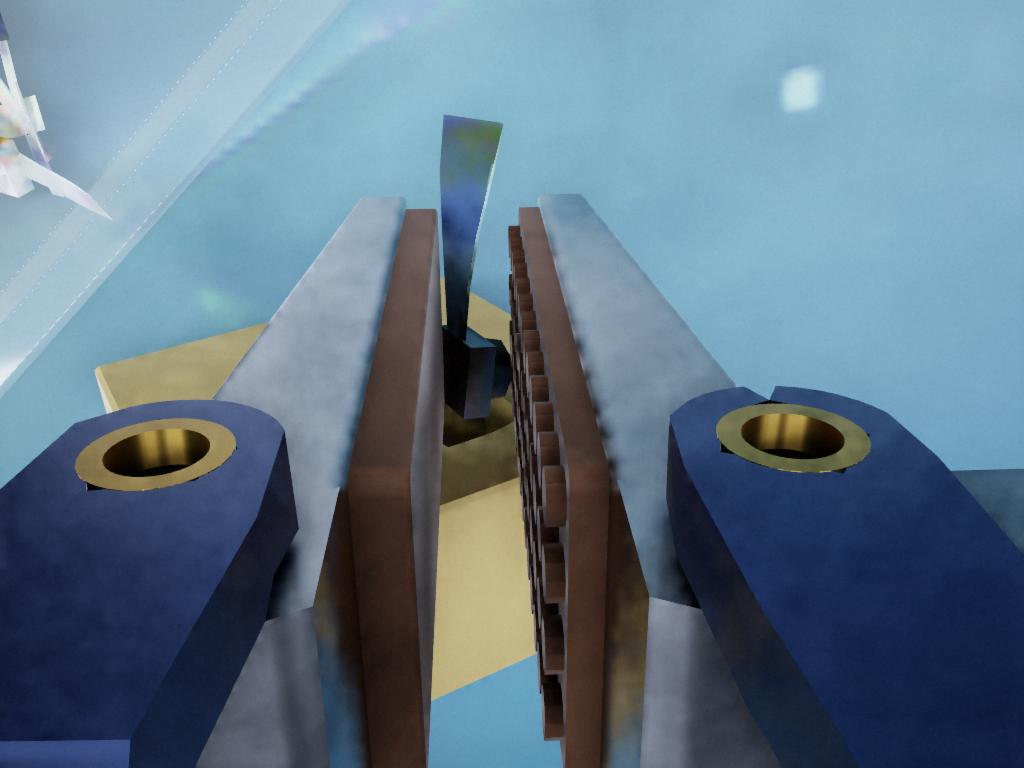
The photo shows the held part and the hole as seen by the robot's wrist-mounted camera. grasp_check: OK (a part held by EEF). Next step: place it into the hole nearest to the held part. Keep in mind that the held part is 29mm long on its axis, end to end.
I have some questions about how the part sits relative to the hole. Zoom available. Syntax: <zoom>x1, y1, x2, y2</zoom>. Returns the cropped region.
<zoom>180, 40, 810, 670</zoom>
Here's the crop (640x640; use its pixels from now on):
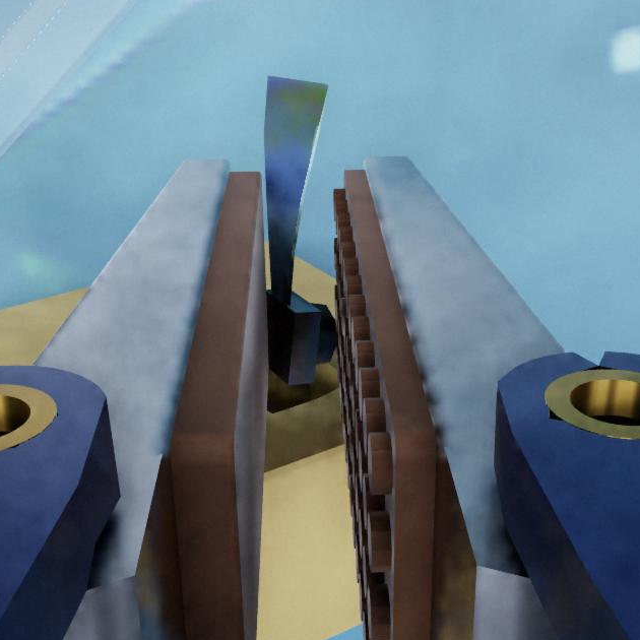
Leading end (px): [296, 370]
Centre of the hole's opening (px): [281, 378]
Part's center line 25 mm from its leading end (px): [316, 120]
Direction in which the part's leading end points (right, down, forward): [-0.09, 0.93, 0.36]
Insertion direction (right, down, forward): [0.09, 0.90, 0.43]
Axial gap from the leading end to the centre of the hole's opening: 4.5 mm

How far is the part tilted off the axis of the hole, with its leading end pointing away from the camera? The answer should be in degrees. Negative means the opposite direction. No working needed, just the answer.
-3

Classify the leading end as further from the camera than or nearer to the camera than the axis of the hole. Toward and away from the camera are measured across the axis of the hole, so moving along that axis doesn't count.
Nearer

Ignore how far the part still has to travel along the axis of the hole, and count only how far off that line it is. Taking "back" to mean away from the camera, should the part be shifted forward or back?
back

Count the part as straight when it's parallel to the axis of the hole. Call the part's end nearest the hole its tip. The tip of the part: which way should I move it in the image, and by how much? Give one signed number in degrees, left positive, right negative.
-11°

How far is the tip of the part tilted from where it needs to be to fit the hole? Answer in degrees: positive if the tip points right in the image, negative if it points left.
-11°
